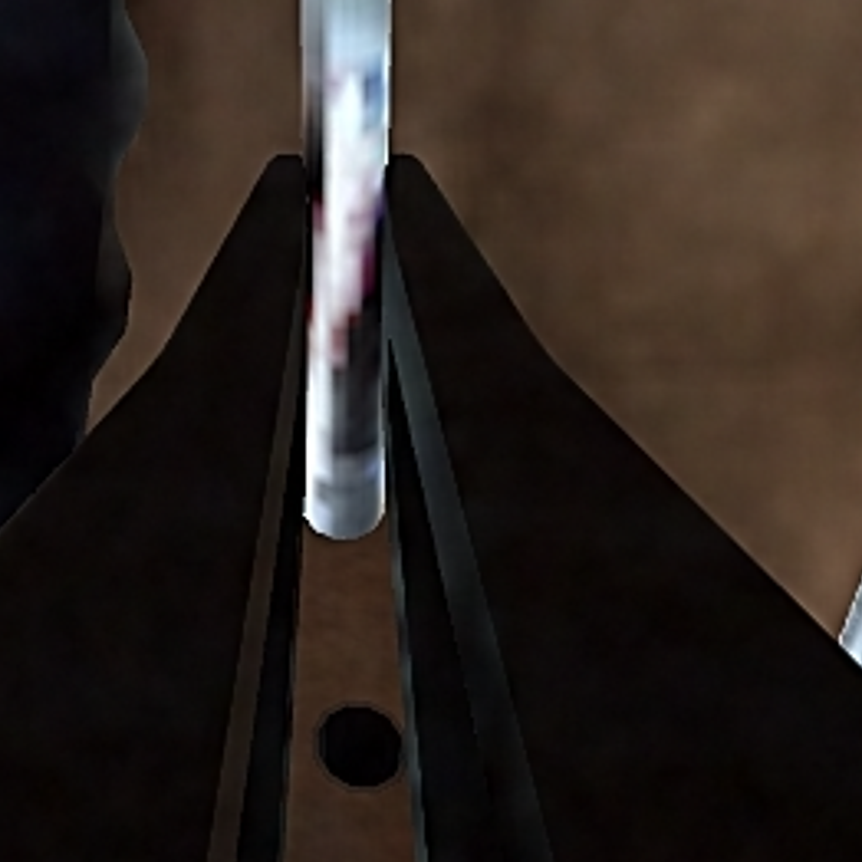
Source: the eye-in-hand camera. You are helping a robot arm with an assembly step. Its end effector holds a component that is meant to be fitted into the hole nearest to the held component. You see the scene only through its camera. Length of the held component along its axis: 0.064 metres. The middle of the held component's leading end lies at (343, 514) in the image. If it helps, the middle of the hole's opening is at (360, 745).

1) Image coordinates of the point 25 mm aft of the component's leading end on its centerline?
(344, 278)

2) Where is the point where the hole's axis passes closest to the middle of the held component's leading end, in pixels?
(378, 533)

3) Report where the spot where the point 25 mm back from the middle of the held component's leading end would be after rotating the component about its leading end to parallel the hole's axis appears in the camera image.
(363, 267)

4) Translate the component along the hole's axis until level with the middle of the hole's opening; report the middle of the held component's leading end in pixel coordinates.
(326, 724)

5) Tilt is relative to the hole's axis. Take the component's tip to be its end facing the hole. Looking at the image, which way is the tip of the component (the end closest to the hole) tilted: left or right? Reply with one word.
right

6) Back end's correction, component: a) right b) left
a

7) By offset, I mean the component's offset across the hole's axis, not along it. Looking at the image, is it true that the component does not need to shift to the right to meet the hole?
No

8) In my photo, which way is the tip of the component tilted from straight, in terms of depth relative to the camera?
Away from the camera

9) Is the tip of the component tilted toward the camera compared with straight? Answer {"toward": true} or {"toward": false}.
{"toward": false}

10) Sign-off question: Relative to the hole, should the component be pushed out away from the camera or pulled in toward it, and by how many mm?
In toward the camera, 1.6 mm

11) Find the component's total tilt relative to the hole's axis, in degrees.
6°
